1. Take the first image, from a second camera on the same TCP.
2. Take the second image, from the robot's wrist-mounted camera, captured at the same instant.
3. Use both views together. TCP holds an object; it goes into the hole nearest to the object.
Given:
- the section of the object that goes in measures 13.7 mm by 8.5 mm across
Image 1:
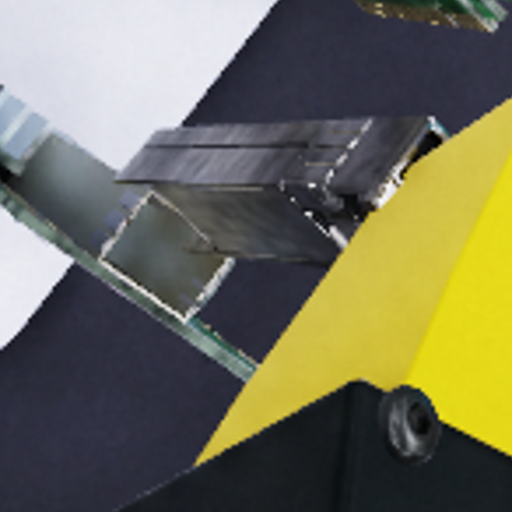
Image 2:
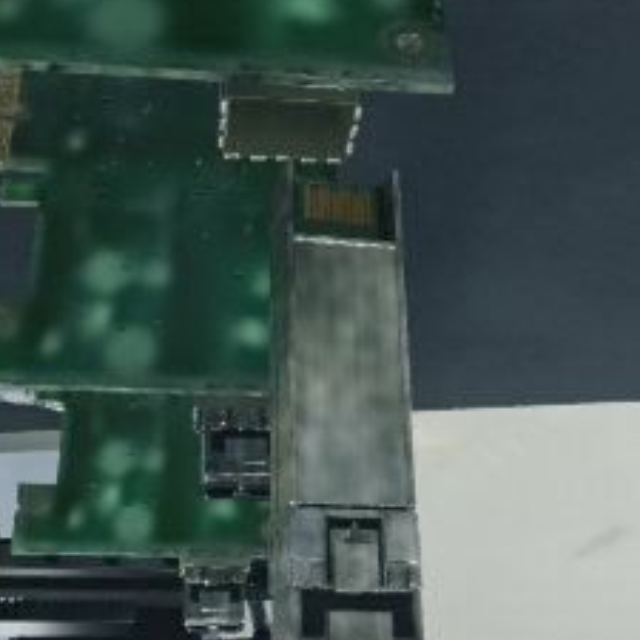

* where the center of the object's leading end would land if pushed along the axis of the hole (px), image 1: (165, 188)
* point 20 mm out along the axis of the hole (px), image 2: (292, 277)
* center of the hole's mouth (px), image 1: (168, 256)
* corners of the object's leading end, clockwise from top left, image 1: (154, 127), (224, 200), (182, 253), (108, 179)
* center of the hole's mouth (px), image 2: (288, 129)
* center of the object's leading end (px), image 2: (333, 175)
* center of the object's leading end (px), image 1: (168, 190)
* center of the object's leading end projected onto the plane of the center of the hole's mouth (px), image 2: (332, 166)

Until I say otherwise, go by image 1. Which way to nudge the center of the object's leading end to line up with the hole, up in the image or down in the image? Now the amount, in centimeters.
down, 0.9 cm

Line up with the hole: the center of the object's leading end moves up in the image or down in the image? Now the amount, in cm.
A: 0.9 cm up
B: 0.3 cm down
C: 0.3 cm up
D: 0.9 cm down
D

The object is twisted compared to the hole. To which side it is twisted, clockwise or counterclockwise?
Clockwise

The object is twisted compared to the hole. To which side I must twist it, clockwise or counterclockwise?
Counterclockwise

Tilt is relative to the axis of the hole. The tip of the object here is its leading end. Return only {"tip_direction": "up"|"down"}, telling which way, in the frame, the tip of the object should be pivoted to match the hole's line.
{"tip_direction": "up"}

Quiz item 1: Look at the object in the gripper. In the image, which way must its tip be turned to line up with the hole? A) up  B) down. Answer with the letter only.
A
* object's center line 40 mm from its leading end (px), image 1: (347, 197)
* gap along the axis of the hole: 0.1 cm
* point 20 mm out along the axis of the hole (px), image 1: (228, 298)
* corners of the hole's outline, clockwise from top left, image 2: (228, 96), (356, 104), (343, 160), (223, 153)
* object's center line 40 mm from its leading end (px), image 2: (342, 517)

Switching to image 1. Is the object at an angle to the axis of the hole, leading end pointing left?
yes

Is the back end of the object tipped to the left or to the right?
right

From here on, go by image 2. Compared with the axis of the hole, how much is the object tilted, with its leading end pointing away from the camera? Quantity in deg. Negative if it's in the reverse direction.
-11.2

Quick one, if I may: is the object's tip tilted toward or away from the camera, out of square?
Toward
